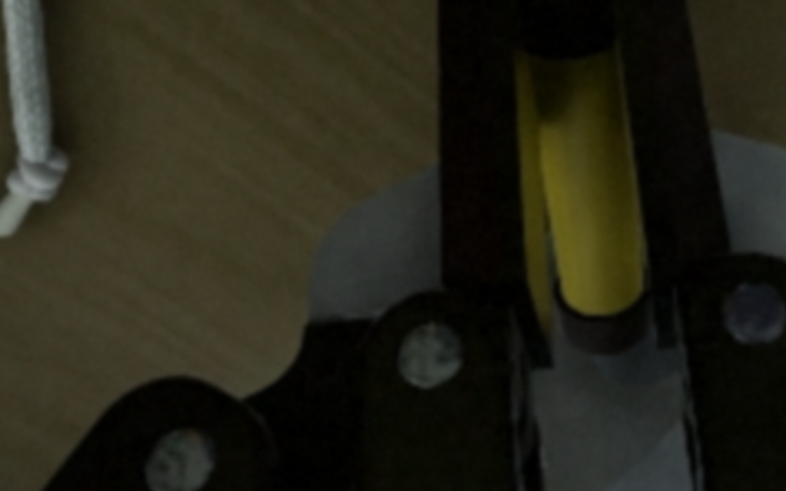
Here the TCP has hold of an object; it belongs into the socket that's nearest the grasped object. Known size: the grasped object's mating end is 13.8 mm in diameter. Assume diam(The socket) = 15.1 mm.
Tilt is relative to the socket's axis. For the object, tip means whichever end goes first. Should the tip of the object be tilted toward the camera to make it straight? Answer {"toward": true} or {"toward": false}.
{"toward": false}
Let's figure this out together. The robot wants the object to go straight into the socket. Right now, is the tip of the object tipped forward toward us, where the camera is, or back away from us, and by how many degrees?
Forward toward us, 11 degrees.
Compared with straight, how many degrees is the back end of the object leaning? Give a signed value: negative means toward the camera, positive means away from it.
+11°
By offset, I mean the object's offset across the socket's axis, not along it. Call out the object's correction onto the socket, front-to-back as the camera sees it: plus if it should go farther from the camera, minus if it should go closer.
+1.3 mm
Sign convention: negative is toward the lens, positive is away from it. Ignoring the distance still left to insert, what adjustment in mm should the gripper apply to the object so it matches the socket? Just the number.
1.3
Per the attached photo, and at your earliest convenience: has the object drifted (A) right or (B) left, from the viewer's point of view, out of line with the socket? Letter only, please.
B
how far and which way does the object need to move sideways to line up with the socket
4.0 mm right
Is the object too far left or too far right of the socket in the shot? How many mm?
Left, 4.0 mm
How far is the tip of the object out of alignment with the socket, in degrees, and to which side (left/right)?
6 degrees, left
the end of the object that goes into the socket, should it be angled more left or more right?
right
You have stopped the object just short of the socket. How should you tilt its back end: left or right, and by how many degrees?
Left, 6°
